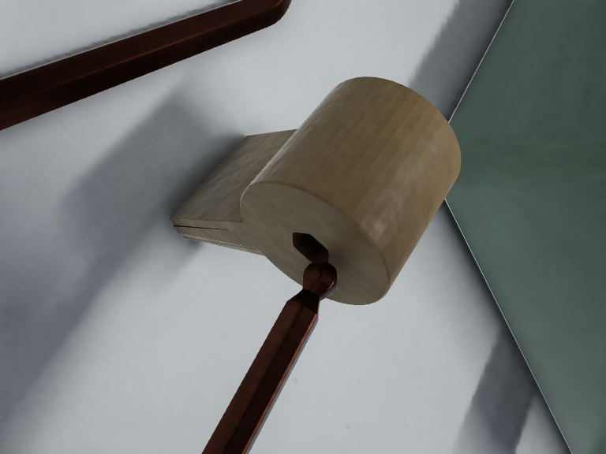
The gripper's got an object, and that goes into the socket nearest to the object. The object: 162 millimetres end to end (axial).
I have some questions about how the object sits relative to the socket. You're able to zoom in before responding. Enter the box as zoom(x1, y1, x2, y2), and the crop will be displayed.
zoom(270, 230, 420, 380)
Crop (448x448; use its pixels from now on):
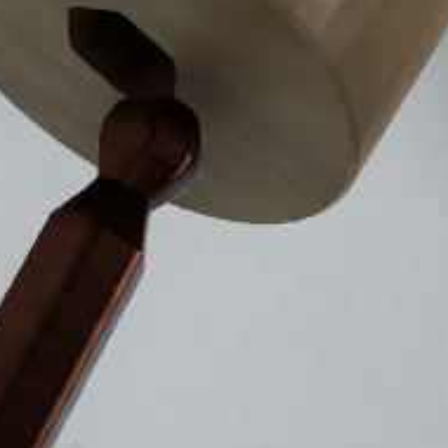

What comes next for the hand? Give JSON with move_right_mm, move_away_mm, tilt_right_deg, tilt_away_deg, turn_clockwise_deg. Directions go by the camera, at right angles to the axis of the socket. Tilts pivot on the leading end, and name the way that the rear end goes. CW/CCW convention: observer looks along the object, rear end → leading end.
{"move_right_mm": -5.7, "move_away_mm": 2.5, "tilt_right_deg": -6, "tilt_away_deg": -5, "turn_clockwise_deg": 0}

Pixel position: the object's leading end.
[171, 106]

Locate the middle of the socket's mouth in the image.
[121, 54]

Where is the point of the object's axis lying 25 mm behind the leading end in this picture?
[20, 383]

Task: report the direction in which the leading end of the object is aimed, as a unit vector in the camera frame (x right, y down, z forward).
[0.46, -0.78, 0.42]

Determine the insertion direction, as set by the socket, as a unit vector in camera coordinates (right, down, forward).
[0.53, -0.69, 0.49]

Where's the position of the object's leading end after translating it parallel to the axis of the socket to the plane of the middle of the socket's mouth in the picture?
[187, 83]
